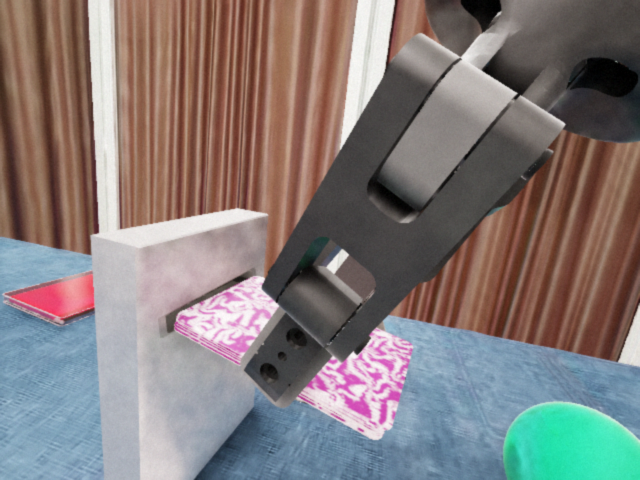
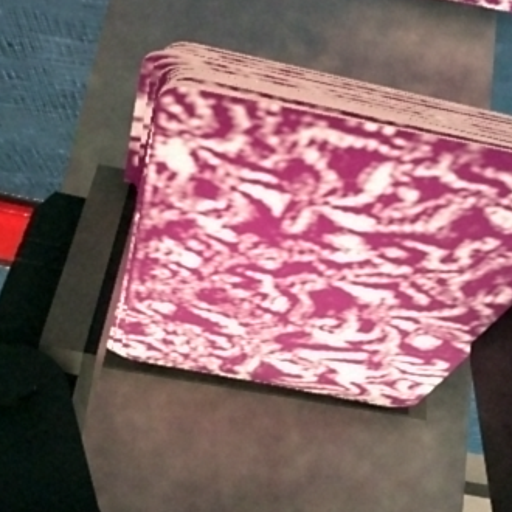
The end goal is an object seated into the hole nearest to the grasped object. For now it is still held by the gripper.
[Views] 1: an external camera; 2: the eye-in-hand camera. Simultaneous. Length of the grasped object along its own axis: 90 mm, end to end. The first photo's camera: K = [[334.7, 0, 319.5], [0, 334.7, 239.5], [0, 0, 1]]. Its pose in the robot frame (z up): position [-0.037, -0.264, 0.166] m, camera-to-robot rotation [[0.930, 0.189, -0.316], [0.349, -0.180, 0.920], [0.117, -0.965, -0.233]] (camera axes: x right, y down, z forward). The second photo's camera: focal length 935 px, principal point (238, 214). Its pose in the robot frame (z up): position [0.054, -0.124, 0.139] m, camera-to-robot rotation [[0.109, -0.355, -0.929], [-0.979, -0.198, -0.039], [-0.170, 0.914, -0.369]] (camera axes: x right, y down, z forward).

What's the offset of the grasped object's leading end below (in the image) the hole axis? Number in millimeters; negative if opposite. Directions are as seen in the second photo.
1
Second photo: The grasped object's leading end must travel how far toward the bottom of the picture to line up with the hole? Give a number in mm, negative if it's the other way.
-1
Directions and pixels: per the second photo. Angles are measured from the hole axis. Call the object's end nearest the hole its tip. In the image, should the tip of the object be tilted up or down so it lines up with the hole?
up
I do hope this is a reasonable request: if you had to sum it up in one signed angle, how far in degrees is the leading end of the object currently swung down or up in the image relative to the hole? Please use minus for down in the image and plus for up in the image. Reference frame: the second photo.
-8°
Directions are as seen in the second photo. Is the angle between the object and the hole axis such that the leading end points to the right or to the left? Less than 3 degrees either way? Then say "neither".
left
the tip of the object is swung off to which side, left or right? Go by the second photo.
left
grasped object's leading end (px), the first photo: (219, 296)
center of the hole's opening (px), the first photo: (217, 295)
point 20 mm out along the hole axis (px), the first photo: (254, 306)
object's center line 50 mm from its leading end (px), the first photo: (312, 341)
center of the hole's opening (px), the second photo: (251, 367)
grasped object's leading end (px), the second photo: (254, 368)
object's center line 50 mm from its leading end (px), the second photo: (319, 258)
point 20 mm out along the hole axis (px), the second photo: (265, 344)
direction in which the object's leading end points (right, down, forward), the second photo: [-0.18, 0.47, 0.86]
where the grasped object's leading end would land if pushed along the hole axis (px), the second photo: (253, 370)
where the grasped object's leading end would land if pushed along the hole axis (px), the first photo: (217, 295)
